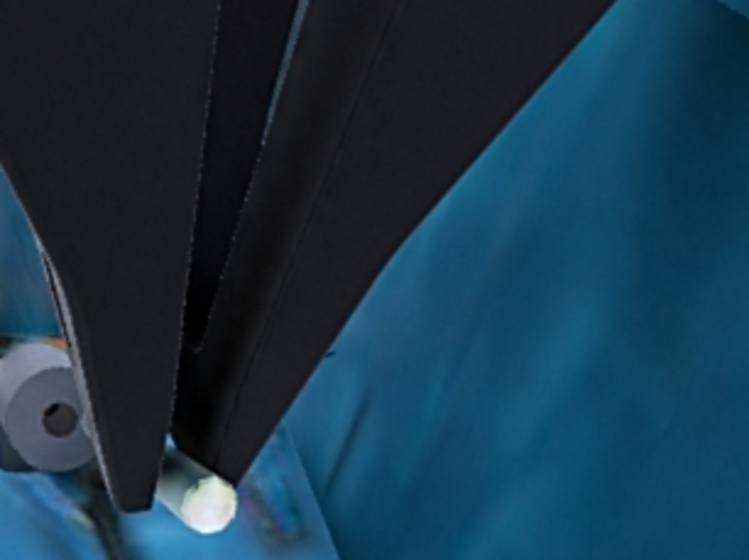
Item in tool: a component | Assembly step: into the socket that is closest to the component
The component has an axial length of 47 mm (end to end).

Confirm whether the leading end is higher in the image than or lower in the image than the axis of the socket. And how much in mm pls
higher, 5.6 mm
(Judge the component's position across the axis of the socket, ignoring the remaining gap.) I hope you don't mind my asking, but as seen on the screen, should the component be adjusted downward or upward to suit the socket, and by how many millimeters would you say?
Downward, 5.6 mm
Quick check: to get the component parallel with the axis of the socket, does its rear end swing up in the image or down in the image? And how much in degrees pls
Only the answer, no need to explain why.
down, 3.7 degrees
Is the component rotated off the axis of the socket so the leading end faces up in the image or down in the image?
down
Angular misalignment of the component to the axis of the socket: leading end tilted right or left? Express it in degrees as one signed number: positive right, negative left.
0.6
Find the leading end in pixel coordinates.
(98, 420)
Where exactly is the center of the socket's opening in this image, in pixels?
(60, 420)
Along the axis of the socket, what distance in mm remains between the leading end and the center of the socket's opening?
25.2 mm
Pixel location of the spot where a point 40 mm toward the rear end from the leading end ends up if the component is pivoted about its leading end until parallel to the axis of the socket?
(190, 513)
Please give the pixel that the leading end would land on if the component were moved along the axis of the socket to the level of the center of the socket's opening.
(65, 387)
